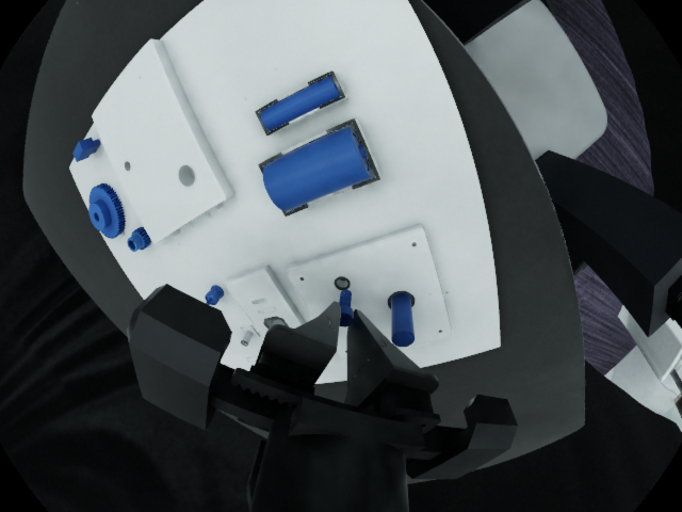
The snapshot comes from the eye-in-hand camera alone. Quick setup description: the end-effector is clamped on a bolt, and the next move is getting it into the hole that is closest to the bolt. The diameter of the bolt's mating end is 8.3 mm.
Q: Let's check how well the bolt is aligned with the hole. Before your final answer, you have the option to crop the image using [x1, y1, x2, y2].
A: [300, 230, 410, 340]
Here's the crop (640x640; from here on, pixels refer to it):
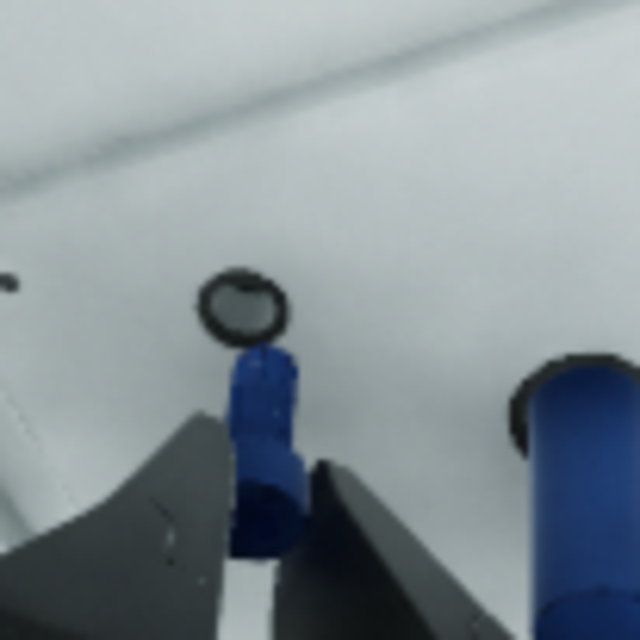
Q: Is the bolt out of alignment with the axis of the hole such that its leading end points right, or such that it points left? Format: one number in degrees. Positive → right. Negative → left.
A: -3.7
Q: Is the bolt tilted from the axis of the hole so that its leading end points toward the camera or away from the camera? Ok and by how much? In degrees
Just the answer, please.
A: 1.5 degrees away
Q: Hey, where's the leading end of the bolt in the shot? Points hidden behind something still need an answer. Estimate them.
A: [265, 370]
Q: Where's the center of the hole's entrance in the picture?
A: [243, 310]
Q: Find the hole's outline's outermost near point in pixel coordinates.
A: [248, 283]
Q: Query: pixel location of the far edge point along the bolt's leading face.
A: [259, 395]
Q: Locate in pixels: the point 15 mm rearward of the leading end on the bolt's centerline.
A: [257, 446]
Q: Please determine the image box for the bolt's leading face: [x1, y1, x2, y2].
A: [233, 343, 298, 395]
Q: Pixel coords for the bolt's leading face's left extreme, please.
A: [233, 364]
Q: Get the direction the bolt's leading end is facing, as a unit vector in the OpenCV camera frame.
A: [0.08, -0.49, 0.87]
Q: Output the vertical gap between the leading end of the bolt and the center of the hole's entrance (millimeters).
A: 11.0
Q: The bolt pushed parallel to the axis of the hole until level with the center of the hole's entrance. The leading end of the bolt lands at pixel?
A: [276, 318]
